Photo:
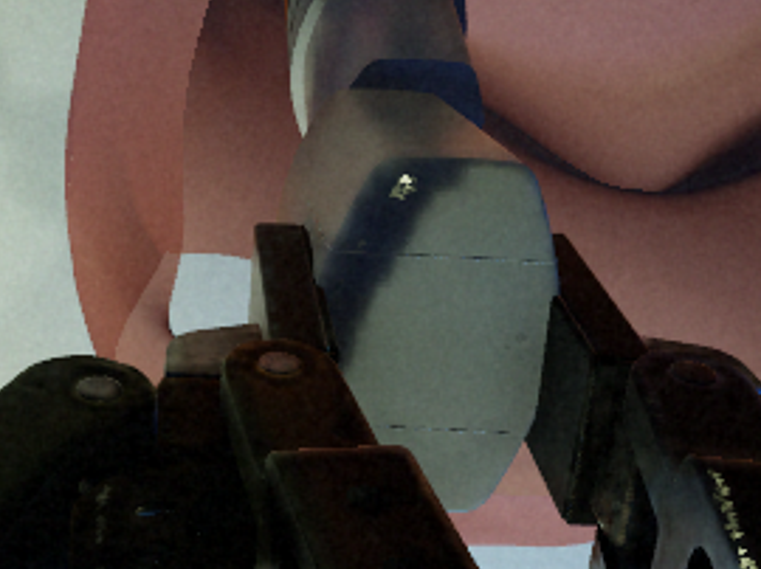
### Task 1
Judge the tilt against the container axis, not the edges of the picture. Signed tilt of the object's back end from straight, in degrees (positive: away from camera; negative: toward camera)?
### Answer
-26.0°
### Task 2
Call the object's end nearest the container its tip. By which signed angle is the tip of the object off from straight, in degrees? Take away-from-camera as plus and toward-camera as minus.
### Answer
+26.0°
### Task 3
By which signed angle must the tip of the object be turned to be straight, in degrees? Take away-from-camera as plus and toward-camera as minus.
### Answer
-26.0°
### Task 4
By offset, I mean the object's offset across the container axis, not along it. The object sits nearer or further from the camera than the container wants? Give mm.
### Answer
Further, 2 mm.
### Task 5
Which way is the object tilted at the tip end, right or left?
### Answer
Left
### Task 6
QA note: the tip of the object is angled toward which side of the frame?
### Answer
Left
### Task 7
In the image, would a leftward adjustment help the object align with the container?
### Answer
No
